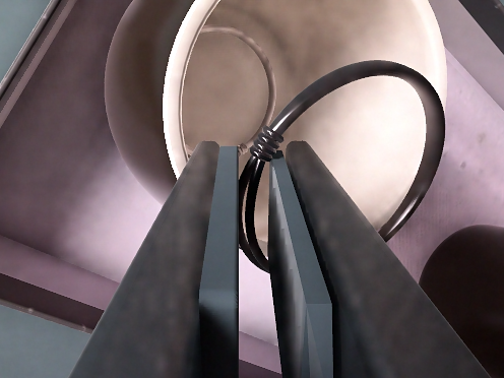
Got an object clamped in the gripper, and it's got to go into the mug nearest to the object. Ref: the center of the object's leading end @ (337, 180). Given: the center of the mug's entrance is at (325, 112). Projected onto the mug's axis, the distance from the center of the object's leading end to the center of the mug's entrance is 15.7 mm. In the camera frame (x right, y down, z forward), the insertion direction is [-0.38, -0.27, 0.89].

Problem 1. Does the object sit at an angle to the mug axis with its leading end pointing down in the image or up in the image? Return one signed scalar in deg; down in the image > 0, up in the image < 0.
-12.8
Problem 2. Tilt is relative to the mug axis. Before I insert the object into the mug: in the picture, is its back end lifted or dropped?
Dropped
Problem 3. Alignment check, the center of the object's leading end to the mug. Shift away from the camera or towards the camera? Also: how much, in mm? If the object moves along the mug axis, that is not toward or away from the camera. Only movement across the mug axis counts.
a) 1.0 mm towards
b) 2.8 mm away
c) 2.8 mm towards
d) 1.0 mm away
b
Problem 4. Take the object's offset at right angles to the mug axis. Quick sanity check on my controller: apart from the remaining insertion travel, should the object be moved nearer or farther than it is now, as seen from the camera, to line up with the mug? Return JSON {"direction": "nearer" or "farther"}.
{"direction": "farther"}
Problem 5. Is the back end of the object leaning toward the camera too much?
No
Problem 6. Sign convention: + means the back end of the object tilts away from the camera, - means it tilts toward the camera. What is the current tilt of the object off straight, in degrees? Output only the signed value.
+10.7
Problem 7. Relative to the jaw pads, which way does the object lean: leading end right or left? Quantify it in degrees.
Left, 26.6 deg
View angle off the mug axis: 32.9 deg
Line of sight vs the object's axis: 50.3 deg
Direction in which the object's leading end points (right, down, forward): [-0.46, -0.50, 0.73]
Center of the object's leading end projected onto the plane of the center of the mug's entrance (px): (297, 164)
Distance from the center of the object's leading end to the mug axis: 13.0 mm
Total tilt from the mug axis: 16.6 deg
